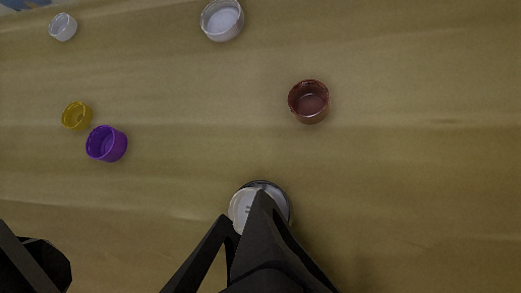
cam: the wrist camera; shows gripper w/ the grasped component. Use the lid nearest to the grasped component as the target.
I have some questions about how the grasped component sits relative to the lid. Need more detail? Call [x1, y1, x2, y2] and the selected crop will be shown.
[220, 150, 340, 270]
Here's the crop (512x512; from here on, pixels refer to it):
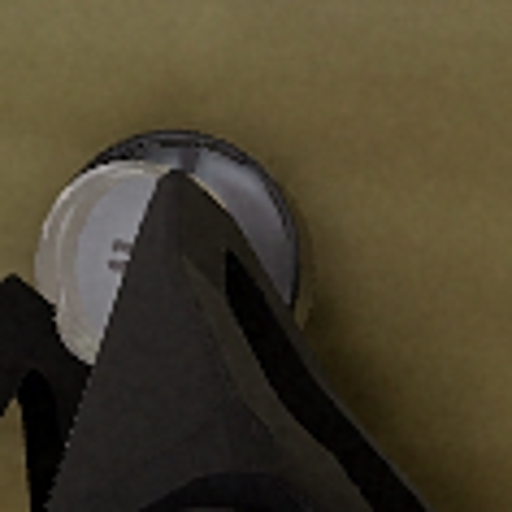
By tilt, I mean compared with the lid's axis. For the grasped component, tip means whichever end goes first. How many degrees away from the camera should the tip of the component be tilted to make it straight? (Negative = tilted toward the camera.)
9°
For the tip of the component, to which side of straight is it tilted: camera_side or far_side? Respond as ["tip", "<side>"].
["tip", "camera_side"]
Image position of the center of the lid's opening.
(166, 264)
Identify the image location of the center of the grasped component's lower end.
(156, 264)
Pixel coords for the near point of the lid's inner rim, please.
(292, 288)
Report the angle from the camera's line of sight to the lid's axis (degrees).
18°
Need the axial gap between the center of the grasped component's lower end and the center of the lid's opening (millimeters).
4.9 mm
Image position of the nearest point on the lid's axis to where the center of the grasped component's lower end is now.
(156, 262)
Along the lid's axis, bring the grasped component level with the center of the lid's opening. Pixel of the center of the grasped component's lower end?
(166, 266)
